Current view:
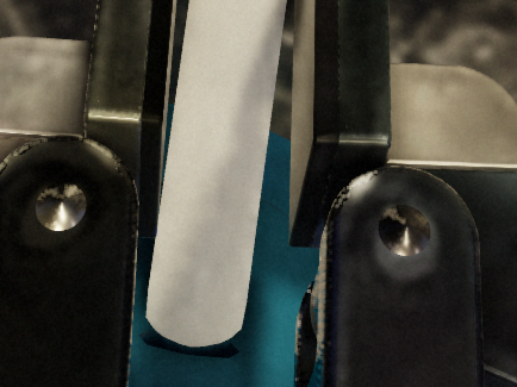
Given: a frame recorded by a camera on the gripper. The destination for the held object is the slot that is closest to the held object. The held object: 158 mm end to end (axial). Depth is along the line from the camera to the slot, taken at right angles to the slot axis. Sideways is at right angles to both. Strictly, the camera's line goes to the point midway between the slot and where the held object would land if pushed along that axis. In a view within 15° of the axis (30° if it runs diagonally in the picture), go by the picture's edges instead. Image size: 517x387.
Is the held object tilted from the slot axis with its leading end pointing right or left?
Right

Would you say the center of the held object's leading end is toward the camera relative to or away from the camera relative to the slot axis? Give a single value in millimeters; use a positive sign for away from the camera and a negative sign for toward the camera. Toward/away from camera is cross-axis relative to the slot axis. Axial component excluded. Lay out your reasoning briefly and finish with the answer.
Leading end at [192, 341], slot at [188, 345]
Gap along the axis ≈ 1.0 mm
Pushed straight in, it lands at [191, 344]
Its miss has a component of 2.1 px away from the camera
Scale that way ≈ 7.4 px/mm
Offset = 2.1 / 7.4 = 0.3 mm
So: 0.3

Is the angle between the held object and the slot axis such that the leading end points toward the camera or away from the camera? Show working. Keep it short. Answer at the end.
Leading end at [192, 341]
50 mm back along its center line: [214, 99]
If it were straight, that would be at [267, 209]
The difference has a component of 76.3 px away from the camera
At about 8.69 px/mm, that's 76.3 / 8.69 = 8.8 mm
Its back end leans asin(8.8 / 50) = 10° that way, so its leading end points toward the camera
So: Toward

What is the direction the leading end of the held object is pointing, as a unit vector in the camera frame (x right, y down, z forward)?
[-0.08, 0.72, 0.69]

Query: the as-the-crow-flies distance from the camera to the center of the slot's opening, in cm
19.1 cm

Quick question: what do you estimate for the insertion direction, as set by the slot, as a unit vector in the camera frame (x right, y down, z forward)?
[-0.20, 0.51, 0.84]
